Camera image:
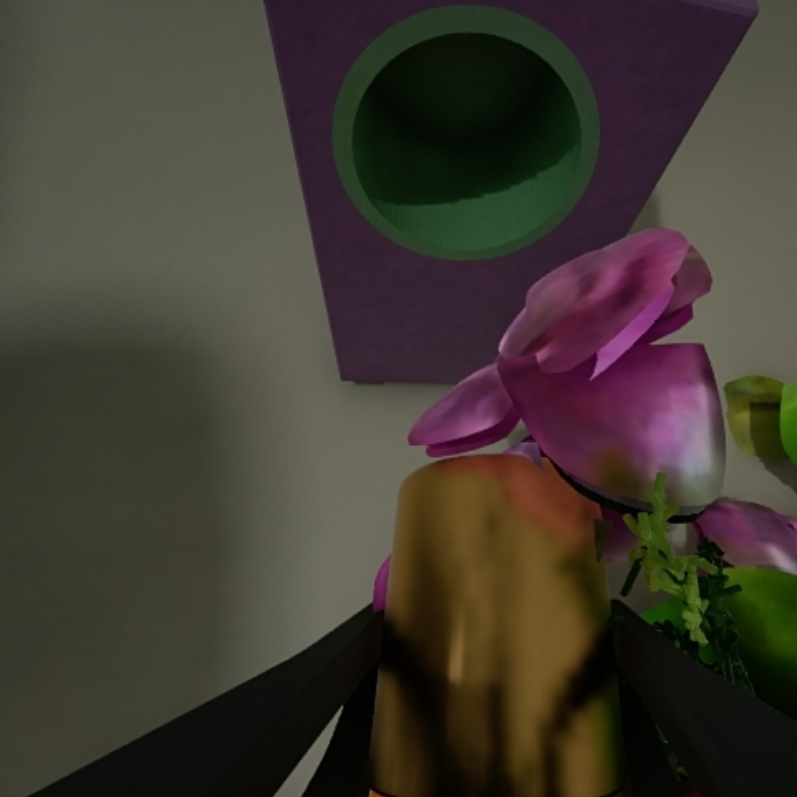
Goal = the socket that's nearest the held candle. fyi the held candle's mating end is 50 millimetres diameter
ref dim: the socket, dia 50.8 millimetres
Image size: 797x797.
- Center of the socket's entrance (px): (469, 165)
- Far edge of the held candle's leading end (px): (501, 516)
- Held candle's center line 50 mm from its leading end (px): (497, 711)
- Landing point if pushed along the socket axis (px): (475, 232)
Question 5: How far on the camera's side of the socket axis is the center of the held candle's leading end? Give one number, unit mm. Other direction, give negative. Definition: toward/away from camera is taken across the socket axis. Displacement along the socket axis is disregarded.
-19.4
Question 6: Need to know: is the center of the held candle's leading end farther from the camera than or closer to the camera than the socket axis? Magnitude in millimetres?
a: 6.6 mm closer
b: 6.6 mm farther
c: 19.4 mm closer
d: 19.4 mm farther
d
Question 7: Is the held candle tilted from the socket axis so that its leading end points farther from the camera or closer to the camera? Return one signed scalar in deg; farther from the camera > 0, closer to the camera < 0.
4.3
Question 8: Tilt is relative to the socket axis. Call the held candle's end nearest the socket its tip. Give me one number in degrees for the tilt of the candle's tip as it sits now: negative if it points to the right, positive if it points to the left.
-5.5°
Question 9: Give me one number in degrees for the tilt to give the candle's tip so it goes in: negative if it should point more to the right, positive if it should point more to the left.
+5.5°
